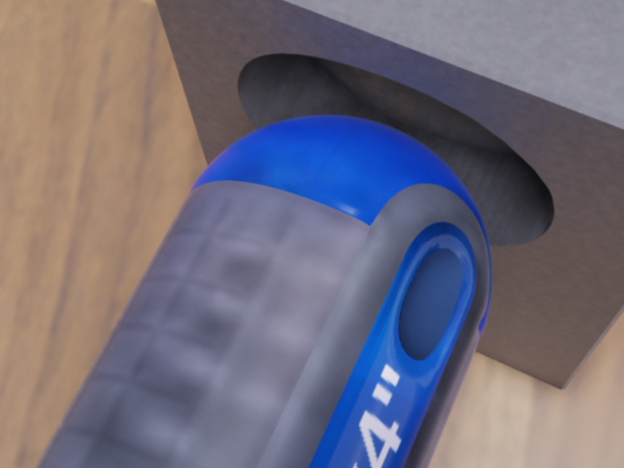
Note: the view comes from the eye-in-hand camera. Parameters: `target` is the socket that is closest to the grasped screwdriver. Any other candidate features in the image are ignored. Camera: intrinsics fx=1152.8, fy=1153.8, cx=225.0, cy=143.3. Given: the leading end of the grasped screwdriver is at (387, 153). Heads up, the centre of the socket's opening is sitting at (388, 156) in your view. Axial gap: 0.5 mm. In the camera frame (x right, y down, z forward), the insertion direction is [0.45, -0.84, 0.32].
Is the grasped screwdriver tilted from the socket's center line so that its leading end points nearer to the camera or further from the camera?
further
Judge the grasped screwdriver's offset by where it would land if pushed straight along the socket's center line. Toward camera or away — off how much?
2.0 mm toward the camera.
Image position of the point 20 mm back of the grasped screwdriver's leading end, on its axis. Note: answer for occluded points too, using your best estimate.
(311, 308)
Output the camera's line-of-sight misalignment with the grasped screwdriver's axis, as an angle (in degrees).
62
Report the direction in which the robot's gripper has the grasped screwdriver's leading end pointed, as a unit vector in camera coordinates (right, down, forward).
[0.45, -0.79, 0.42]
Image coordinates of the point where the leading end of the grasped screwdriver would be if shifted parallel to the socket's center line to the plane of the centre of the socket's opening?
(389, 149)
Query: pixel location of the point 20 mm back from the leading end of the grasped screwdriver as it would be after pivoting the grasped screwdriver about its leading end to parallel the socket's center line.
(309, 314)
